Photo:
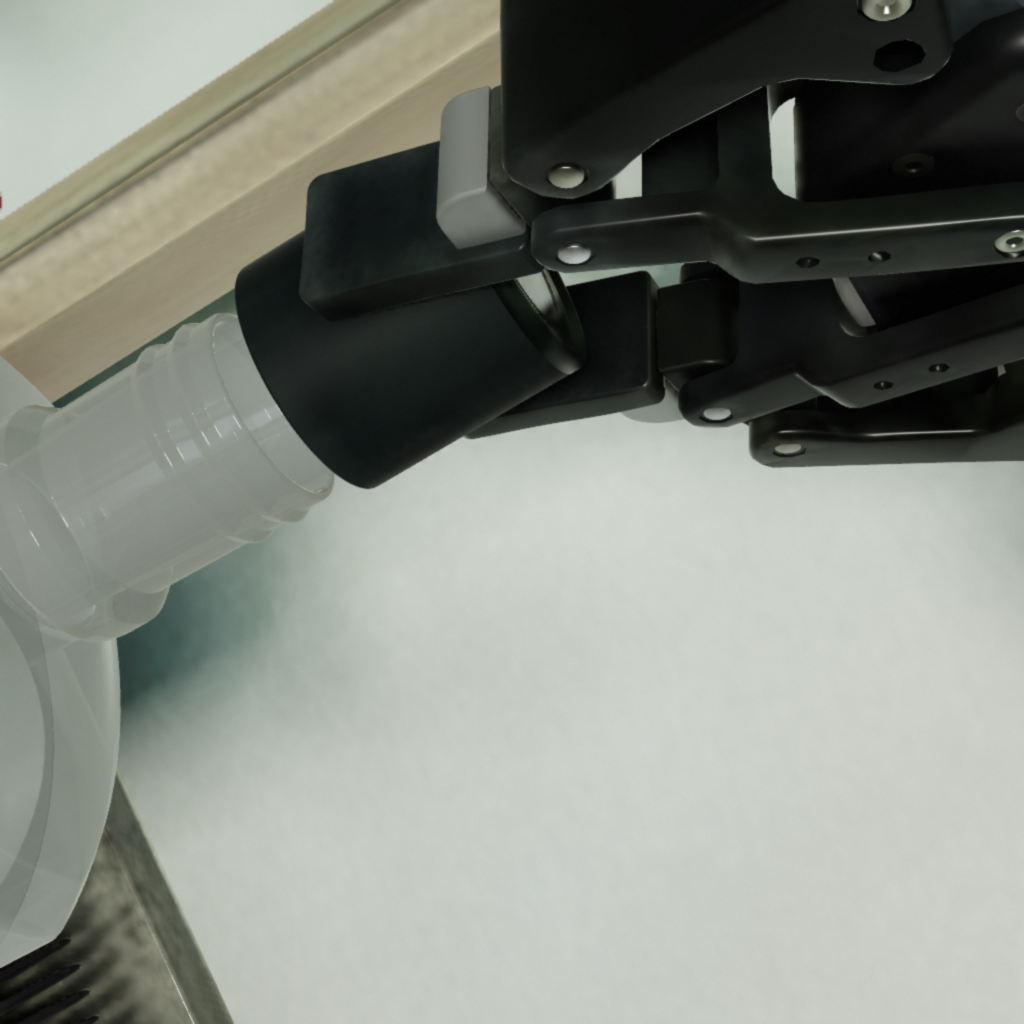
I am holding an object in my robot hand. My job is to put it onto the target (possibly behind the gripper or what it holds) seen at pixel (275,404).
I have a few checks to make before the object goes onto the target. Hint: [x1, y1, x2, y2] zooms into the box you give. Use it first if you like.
[200, 200, 630, 630]
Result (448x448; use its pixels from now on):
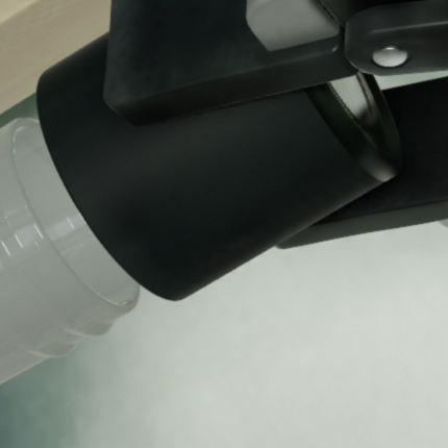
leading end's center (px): (115,185)
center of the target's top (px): (78,213)
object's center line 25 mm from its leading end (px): (250,106)
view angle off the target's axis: 71°
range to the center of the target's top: 27.9 cm
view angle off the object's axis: 72°
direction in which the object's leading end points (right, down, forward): [-0.85, 0.46, 0.26]
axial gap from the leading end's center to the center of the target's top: 6.3 mm
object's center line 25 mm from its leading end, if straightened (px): (250,105)
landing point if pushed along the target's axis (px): (82,205)
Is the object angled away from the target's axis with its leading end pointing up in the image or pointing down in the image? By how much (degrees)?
0°
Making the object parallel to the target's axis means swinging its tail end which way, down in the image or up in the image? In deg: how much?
0°
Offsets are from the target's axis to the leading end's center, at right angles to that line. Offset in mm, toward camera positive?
-3.5 mm
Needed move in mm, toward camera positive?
3.5 mm
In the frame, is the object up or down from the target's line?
It's up from the line in the frame.
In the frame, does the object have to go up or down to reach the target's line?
It has to go down in the frame.
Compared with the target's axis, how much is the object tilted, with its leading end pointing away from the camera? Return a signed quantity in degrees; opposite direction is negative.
1
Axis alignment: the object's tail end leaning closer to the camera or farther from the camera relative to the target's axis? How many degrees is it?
closer, 1°
